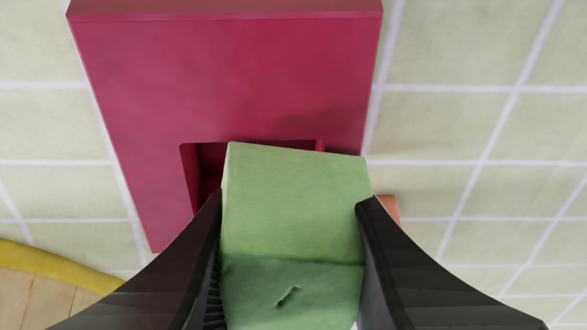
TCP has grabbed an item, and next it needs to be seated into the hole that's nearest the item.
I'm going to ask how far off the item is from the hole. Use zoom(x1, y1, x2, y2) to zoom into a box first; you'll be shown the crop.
zoom(110, 0, 440, 330)
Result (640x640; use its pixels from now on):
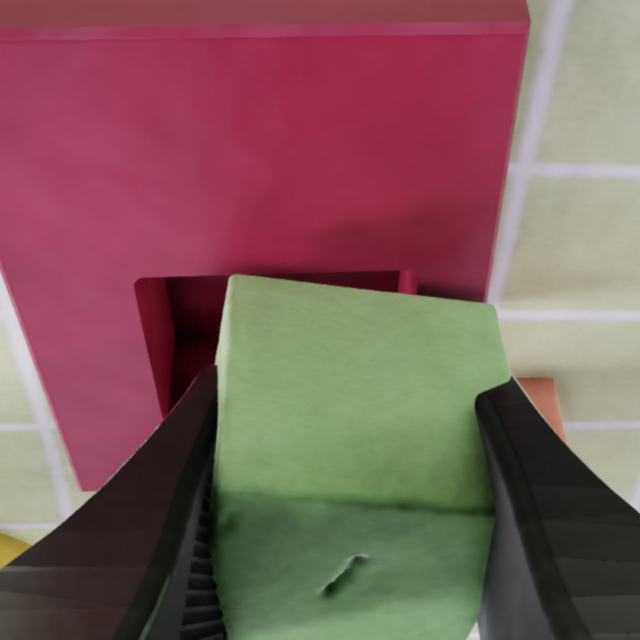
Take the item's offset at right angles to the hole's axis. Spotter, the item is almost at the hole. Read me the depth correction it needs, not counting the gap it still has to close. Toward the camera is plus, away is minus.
-5.5 mm
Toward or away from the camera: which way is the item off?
Toward the camera
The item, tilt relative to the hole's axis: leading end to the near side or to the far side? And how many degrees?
Far side, 5.1°
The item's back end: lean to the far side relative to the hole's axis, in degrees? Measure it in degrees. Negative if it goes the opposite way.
-5.1
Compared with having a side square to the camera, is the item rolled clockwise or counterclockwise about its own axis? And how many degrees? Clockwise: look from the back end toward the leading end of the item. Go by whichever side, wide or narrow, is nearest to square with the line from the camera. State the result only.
Clockwise, 11.5°
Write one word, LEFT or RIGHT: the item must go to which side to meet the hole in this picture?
LEFT
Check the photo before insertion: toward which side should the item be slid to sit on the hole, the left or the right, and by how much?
The left, 8.6 mm
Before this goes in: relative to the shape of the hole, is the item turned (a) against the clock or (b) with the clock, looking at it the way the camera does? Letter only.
b
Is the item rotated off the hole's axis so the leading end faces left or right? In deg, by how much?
Right, 0.8°
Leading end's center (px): (341, 377)
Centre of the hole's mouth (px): (281, 360)
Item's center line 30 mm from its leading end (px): (344, 562)
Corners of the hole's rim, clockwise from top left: (130, 276), (418, 270), (405, 429), (166, 435)
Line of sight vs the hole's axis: 52.0°
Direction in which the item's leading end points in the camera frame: [-0.02, -0.70, 0.71]
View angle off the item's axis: 47.9°
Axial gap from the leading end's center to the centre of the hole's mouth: 7.5 mm
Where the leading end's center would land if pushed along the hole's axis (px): (339, 335)
